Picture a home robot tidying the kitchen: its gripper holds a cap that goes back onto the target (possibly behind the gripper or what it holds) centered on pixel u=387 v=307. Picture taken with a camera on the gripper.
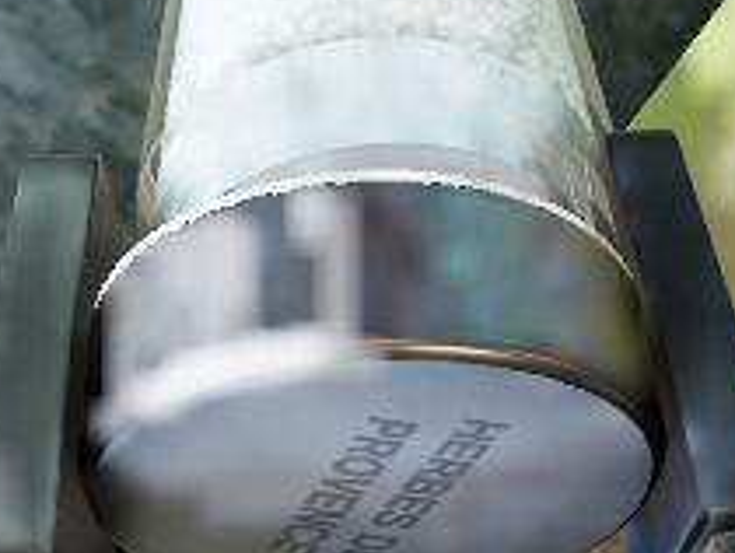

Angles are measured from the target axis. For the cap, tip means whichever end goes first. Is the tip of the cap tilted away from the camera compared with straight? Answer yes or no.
no
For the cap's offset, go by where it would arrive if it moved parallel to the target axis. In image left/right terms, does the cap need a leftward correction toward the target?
No
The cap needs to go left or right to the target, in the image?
Right
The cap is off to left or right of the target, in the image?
Left
